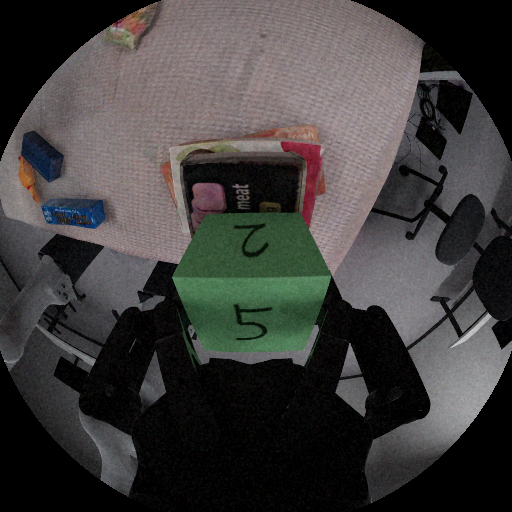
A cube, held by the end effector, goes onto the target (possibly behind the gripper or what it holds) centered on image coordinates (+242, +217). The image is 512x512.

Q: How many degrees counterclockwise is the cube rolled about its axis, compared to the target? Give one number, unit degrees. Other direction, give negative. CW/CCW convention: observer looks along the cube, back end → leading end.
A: 1
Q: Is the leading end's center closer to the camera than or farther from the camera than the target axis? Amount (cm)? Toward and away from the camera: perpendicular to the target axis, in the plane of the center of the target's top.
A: Farther, 2.7 cm
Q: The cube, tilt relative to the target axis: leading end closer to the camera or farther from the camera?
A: Farther
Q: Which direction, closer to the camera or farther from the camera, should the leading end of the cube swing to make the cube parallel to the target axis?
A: Closer
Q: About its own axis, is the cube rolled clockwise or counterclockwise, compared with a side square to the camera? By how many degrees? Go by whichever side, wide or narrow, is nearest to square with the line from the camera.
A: Counterclockwise, 2 degrees
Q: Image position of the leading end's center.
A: (253, 252)
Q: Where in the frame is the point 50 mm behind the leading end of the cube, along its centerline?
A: (253, 299)
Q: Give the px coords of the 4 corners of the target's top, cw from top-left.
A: (178, 171), (307, 168), (295, 257), (195, 257)
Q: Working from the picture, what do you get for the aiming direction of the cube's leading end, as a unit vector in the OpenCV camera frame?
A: [0.00, -0.58, 0.82]
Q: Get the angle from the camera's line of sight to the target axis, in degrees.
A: 27 degrees
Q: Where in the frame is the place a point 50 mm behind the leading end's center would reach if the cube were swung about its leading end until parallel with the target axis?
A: (252, 302)
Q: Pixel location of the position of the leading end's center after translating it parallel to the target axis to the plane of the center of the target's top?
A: (254, 247)
